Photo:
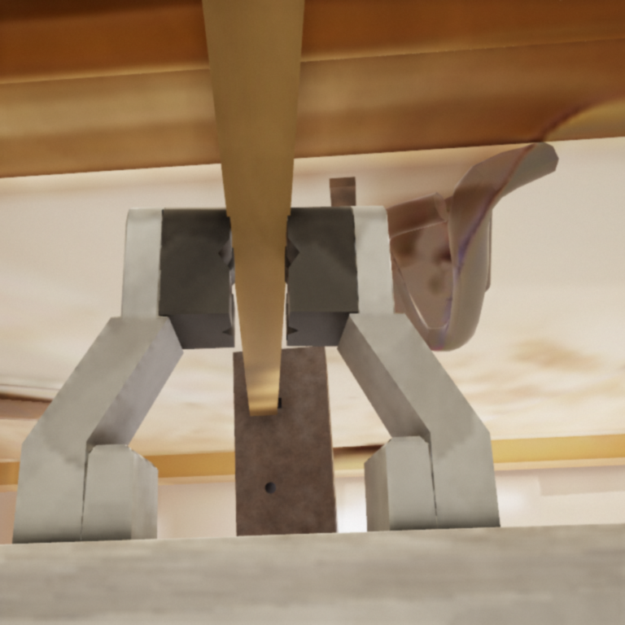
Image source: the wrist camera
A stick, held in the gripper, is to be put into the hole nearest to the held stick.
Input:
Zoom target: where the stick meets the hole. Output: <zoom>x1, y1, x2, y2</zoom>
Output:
<zoom>210, 380, 310, 480</zoom>
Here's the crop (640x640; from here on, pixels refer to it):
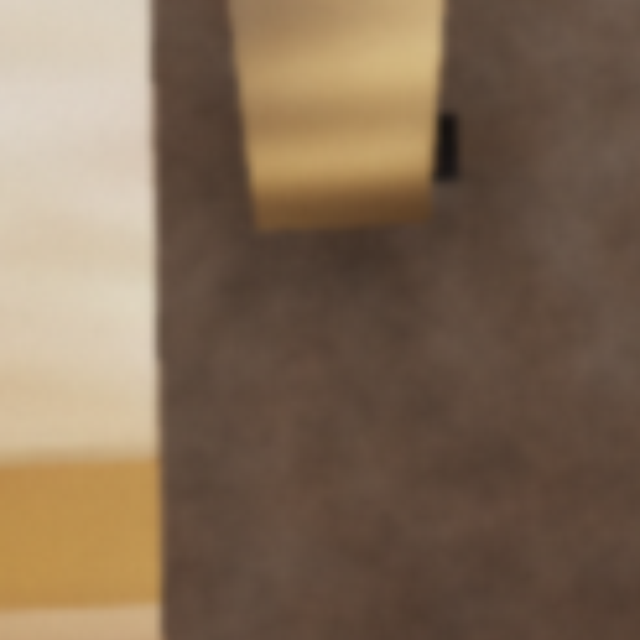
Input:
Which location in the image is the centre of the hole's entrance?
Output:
(368,152)
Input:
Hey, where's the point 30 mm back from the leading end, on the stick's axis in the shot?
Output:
(338,66)
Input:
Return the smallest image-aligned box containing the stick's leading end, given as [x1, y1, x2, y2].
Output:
[254, 166, 428, 230]
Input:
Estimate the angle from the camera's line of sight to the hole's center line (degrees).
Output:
14°
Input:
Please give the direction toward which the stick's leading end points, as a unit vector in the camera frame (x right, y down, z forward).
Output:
[-0.06, 0.33, 0.94]
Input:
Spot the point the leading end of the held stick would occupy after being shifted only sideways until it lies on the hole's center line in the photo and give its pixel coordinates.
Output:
(350,116)
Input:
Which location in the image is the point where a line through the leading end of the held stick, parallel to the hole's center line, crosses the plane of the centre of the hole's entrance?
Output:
(359,231)
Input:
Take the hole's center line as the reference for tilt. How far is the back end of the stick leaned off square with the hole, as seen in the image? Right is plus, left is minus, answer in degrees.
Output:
6°
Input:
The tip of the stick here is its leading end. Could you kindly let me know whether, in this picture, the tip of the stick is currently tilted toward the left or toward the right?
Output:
The tip is tilted toward the left.
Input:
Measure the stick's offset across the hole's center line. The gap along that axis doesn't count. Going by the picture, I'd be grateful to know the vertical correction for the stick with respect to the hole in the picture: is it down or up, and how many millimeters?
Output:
Up, 4.4 mm
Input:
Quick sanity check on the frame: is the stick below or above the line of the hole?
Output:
Below
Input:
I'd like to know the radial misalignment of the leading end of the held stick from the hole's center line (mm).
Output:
4.4 mm
